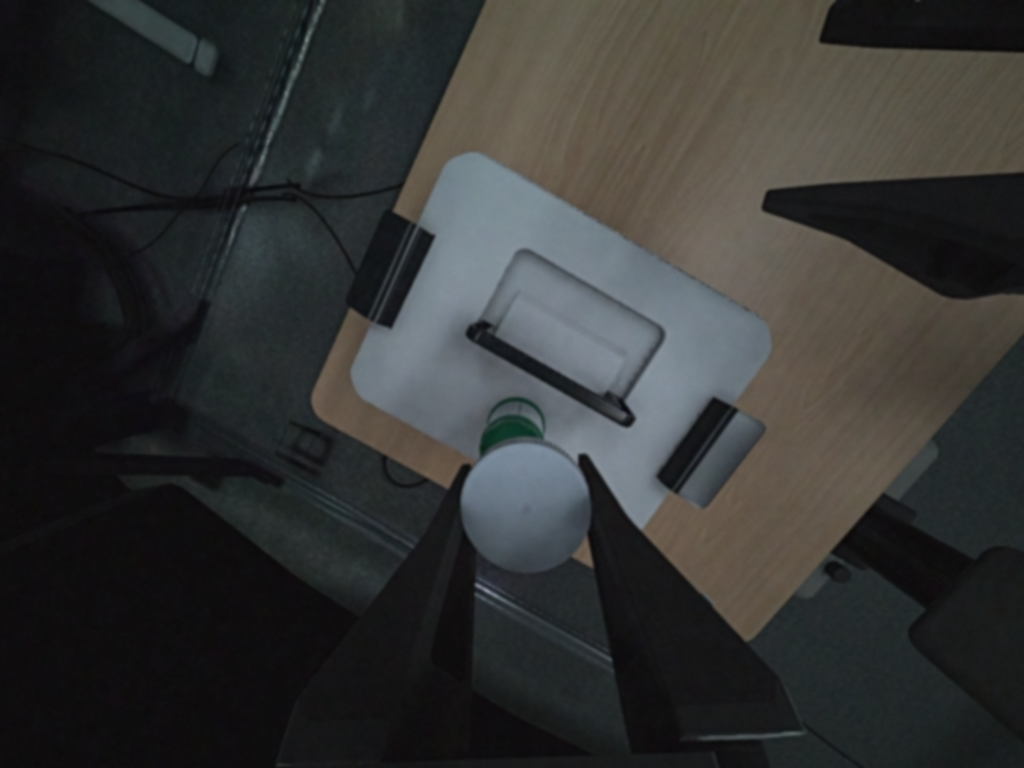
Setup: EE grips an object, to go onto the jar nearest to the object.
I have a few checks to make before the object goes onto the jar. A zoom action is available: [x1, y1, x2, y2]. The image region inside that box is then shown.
[370, 360, 620, 610]
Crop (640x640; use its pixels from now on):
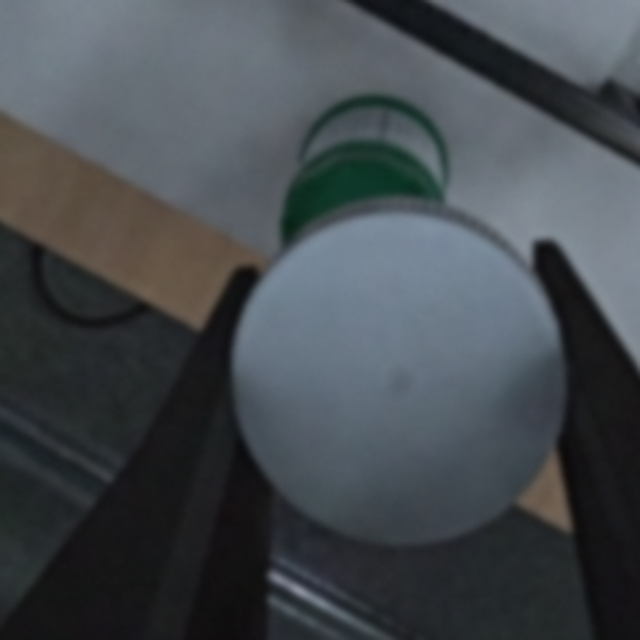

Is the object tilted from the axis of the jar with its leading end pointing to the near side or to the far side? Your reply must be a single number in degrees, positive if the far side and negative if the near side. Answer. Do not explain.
10

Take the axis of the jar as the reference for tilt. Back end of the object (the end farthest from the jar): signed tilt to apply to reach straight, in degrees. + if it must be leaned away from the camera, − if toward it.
10°

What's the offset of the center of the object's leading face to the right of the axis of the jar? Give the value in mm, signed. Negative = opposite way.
8.0

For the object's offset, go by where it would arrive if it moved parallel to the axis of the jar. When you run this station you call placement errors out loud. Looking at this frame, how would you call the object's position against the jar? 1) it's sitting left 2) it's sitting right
2

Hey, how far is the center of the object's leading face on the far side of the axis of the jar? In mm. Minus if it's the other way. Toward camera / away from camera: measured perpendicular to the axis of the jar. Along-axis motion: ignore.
-12.8

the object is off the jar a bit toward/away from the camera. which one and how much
toward, 12.8 mm

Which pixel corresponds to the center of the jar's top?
[362, 239]

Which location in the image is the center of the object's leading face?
[399, 353]

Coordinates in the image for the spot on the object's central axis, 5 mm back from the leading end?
[397, 367]

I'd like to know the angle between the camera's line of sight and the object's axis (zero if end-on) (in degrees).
19

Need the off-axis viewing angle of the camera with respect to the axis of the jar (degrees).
23

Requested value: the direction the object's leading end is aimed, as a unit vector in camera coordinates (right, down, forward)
[0.08, -0.01, 1.00]

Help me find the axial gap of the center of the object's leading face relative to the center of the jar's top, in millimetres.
67.0

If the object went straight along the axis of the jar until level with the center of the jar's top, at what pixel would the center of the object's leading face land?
[407, 185]

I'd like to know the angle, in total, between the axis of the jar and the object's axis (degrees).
10
